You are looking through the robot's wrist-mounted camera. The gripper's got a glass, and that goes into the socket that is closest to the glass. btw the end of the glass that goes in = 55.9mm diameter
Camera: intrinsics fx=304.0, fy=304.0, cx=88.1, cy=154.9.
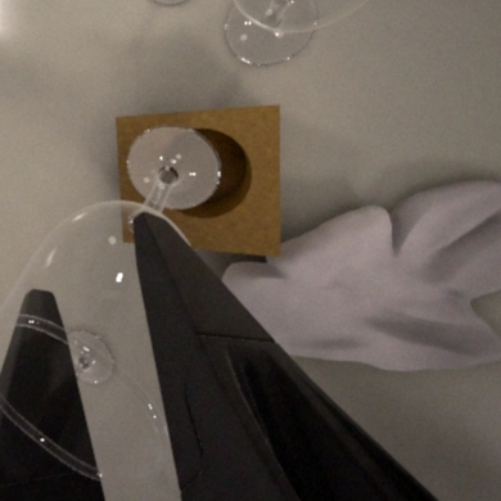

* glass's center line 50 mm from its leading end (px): (152, 209)
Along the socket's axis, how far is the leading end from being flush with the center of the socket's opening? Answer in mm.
Hard to tell from nearly end-on: about 0 to 21 mm. A side view would help.
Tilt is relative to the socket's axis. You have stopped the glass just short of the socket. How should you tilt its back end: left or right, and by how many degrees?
Right, 2°
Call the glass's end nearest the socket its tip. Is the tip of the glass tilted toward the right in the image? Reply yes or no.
yes
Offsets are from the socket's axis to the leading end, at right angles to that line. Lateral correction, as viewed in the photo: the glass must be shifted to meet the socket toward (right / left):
Right
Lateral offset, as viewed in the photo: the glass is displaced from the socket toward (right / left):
Left
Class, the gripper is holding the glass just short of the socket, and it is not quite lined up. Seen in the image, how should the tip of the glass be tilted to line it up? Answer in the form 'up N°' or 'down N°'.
down 15°
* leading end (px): (171, 167)
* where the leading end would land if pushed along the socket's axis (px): (173, 165)
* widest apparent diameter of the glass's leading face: 94 px
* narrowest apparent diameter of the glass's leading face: 82 px
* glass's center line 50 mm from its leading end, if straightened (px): (156, 185)
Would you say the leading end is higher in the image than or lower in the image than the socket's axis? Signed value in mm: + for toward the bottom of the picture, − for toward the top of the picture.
-4.6
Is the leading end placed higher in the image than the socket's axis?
yes
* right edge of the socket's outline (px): (252, 177)
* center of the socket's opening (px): (200, 174)
